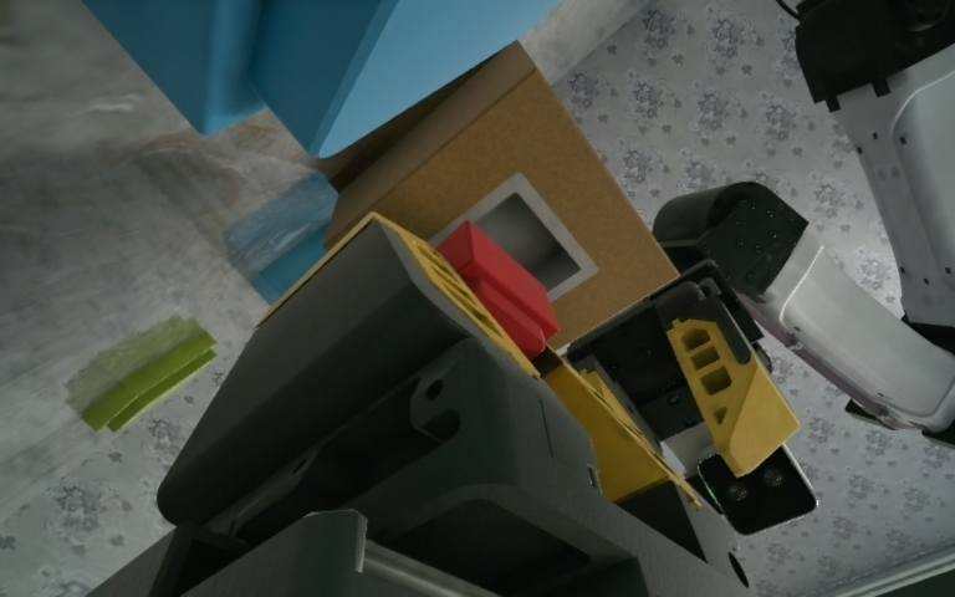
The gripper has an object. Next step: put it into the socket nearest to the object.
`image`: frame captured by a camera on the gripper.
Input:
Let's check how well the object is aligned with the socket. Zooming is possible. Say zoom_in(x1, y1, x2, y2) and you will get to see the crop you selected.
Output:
zoom_in(310, 60, 700, 450)
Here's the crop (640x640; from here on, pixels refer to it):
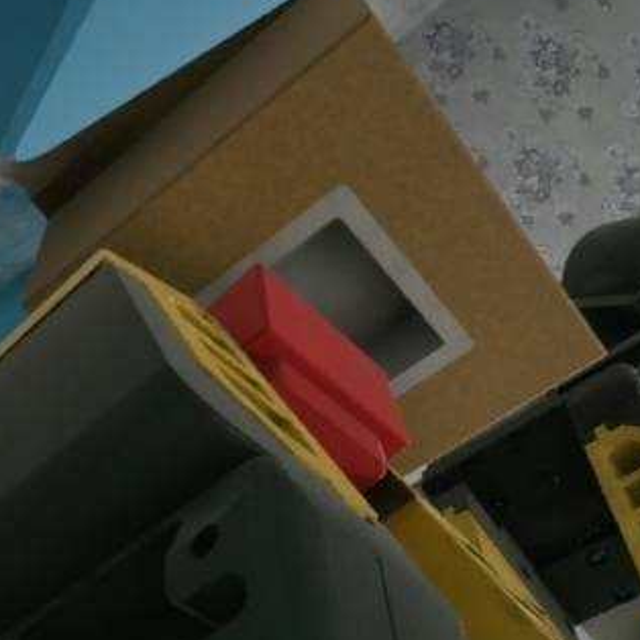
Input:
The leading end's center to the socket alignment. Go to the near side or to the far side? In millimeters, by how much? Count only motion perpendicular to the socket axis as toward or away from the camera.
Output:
Far side, 5.2 mm
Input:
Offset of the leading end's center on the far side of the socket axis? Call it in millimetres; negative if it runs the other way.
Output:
-5.2
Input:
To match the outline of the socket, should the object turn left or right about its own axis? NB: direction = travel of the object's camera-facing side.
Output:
Right
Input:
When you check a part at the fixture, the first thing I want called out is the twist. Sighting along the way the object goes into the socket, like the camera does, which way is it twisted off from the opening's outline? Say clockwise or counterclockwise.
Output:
counterclockwise
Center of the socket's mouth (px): (318, 337)
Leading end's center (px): (257, 378)
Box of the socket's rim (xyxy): [184, 214, 446, 439]
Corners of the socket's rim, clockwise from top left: (184, 330), (338, 214), (446, 343), (301, 439)
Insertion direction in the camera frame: [-0.07, -0.60, 0.80]
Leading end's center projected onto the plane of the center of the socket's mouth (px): (252, 324)
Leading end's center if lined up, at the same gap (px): (329, 392)
